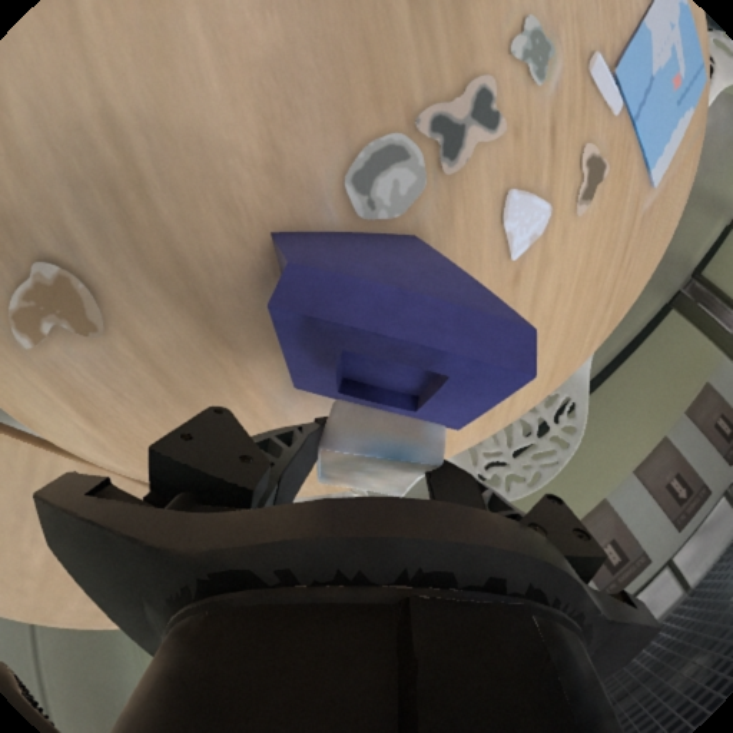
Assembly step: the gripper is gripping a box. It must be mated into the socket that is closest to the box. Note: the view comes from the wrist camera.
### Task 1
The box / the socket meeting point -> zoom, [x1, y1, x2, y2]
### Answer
[290, 300, 510, 520]
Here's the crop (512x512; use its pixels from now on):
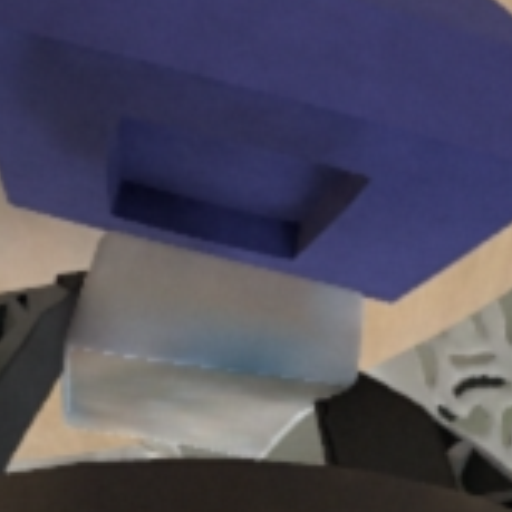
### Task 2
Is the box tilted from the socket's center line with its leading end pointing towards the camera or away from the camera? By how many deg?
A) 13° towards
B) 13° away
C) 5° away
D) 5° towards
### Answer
B
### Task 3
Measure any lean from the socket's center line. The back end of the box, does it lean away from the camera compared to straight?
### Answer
No
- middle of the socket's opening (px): (218, 199)
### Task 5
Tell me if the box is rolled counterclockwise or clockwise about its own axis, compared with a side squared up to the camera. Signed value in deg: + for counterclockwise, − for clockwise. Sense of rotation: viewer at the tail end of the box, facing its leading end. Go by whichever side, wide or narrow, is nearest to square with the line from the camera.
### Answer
-5
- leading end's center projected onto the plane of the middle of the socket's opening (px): (236, 199)
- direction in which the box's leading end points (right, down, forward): [0.22, -0.77, 0.60]
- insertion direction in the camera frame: [0.24, -0.89, 0.40]
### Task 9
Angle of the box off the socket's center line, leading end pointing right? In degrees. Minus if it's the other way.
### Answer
-1
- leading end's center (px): (206, 324)
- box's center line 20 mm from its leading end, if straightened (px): (184, 413)
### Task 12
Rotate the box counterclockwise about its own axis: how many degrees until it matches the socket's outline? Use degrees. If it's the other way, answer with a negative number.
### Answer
1
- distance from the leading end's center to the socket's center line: 4.6 mm
